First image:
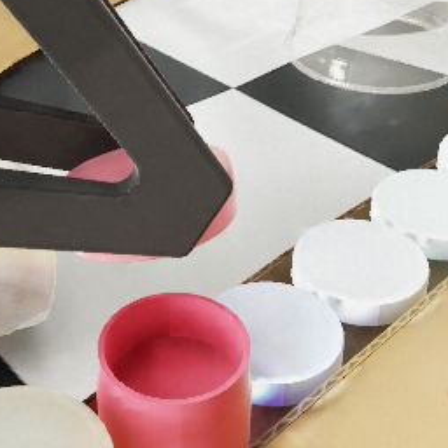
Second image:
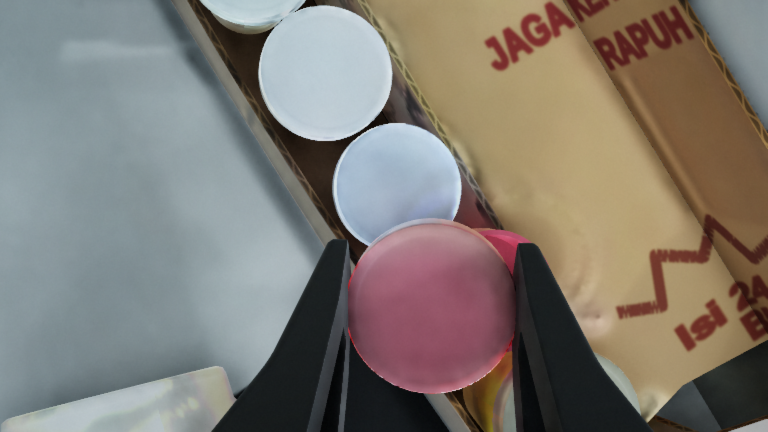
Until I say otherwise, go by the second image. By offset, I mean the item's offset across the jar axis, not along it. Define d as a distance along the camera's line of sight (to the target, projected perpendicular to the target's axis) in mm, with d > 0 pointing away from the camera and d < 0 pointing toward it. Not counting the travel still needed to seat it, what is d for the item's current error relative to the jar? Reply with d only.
-16
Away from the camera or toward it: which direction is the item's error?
Toward the camera.
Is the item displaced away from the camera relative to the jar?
No
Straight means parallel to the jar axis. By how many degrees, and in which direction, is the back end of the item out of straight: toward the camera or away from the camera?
12°, toward the camera
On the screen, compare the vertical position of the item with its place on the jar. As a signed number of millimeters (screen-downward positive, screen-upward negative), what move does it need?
-4 mm
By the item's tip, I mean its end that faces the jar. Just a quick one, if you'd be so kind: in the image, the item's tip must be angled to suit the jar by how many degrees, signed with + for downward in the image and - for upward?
+10°
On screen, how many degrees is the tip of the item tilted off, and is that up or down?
10°, up
